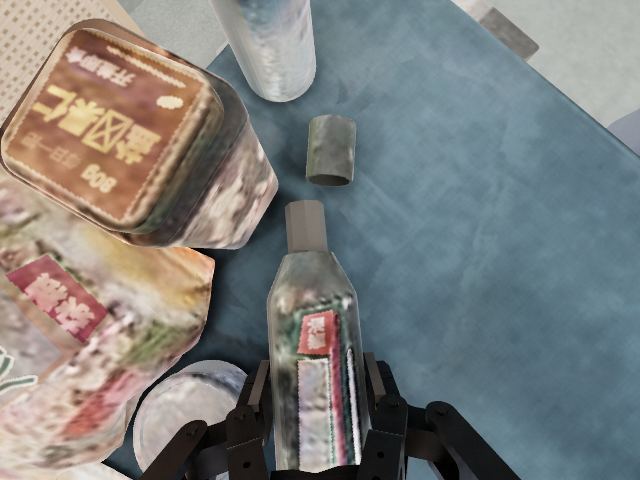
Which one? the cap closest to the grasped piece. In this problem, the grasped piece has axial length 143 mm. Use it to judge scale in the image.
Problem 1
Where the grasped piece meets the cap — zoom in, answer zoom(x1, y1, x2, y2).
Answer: zoom(200, 140, 430, 370)
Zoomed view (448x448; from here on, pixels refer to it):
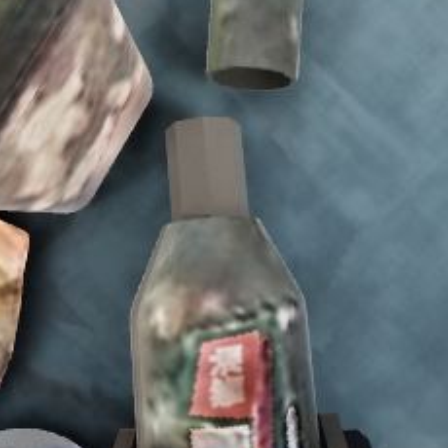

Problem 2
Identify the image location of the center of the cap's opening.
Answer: [251, 79]

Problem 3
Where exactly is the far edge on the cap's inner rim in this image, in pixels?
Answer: [249, 89]

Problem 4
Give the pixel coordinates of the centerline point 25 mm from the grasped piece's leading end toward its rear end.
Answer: [209, 209]

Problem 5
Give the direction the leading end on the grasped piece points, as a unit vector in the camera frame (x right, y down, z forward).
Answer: [-0.09, -0.98, 0.16]

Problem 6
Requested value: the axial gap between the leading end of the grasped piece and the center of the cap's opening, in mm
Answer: 14.7

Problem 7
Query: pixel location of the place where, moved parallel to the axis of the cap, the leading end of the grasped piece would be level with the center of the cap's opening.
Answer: [206, 78]

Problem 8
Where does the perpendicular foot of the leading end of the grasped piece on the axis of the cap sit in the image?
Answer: [248, 128]

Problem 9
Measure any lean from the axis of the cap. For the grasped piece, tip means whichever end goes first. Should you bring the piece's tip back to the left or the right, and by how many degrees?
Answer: The right, 9°

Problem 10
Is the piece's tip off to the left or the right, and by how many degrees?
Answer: The left, 9°

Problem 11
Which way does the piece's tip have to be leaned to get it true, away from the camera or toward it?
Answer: Toward

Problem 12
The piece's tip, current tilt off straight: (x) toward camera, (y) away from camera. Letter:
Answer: y
